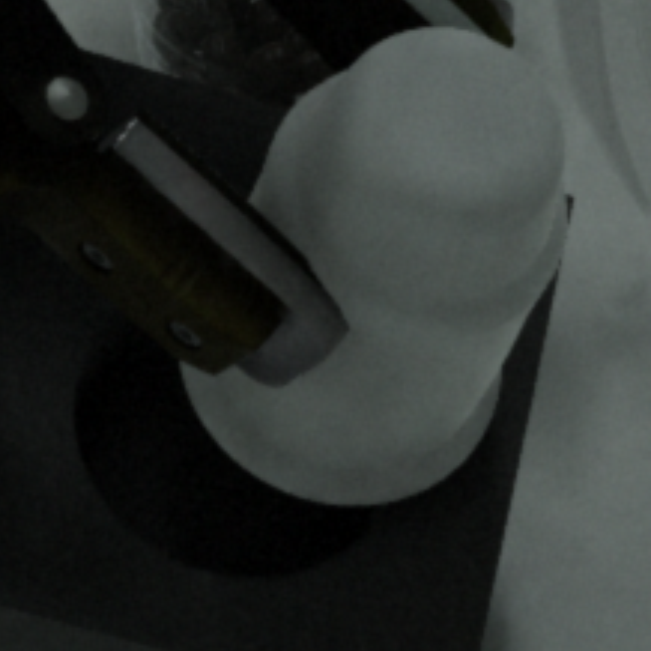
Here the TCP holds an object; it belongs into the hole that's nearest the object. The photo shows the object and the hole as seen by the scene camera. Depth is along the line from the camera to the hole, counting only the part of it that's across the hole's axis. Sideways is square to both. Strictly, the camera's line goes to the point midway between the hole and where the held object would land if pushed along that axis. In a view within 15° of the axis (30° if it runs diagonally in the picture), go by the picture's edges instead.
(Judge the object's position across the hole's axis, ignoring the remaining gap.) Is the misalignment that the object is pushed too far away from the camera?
Yes
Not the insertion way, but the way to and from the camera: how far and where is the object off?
15 mm too far from the camera
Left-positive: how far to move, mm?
9 mm
